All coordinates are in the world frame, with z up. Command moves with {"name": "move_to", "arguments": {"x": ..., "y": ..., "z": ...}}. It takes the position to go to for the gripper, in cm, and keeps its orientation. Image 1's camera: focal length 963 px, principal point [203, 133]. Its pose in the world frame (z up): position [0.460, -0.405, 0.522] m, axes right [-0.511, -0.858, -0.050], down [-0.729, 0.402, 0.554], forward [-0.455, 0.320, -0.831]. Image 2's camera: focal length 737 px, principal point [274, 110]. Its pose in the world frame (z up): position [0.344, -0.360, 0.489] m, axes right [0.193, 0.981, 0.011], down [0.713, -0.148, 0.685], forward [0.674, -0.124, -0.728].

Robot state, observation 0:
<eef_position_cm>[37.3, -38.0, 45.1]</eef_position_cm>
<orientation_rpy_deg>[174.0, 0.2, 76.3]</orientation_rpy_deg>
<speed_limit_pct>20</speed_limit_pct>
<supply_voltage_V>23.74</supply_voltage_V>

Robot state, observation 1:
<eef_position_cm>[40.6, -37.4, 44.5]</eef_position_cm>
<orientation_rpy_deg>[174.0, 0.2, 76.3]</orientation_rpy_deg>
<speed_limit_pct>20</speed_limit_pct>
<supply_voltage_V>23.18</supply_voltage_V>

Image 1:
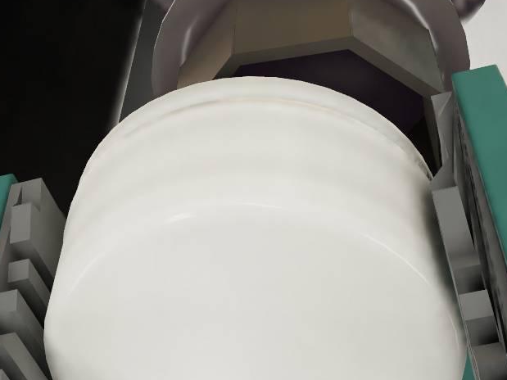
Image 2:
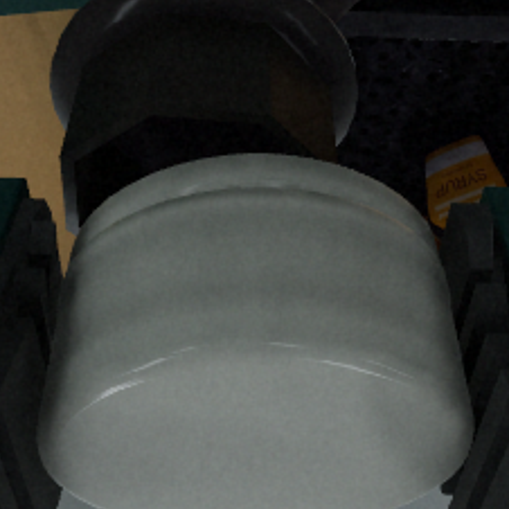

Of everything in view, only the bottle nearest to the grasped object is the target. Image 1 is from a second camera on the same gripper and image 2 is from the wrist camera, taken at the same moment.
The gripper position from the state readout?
[40.6, -37.4, 44.5]
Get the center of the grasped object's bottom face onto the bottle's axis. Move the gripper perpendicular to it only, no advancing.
{"name": "move_to", "arguments": {"x": 40.4, "y": -38.0, "z": 44.5}}
